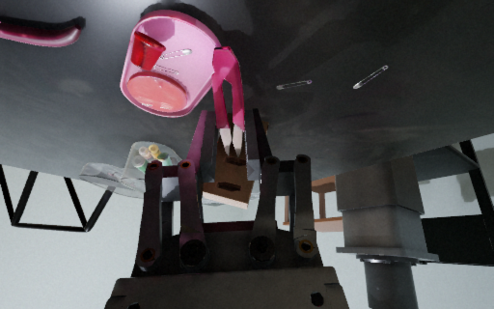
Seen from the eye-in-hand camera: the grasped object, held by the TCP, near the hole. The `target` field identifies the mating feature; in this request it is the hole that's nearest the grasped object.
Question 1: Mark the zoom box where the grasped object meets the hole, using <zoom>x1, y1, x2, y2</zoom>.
<zoom>170, 100, 270, 200</zoom>
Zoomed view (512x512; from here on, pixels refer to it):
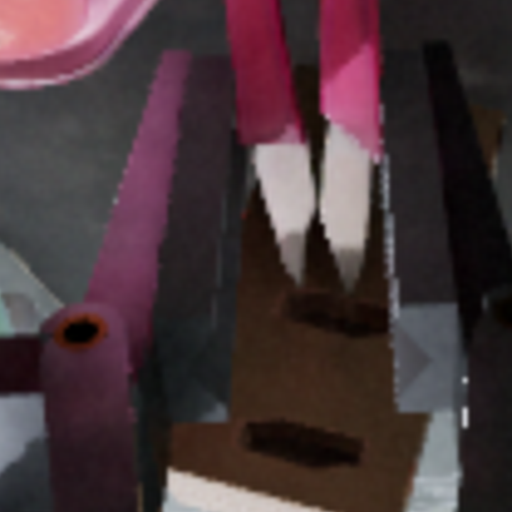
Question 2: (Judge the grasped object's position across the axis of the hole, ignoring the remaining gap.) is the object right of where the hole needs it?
no
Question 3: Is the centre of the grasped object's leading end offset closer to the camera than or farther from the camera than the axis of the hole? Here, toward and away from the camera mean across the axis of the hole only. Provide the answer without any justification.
Farther
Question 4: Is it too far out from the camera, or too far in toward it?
Too far out from the camera, 2 mm.
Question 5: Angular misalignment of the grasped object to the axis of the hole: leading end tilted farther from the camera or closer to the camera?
Closer
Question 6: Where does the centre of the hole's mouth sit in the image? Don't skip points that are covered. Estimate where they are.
(339, 314)
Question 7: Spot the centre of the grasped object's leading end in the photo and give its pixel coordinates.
(326, 294)
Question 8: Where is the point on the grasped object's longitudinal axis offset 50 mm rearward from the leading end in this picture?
(303, 48)
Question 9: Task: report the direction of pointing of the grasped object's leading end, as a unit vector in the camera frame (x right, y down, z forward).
[0.03, 0.77, 0.64]
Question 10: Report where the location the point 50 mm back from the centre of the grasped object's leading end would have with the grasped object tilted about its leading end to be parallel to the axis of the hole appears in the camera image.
(313, 159)
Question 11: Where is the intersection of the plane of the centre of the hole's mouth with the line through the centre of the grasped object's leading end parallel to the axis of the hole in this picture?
(327, 306)
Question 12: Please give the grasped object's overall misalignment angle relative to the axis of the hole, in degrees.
27.0 deg
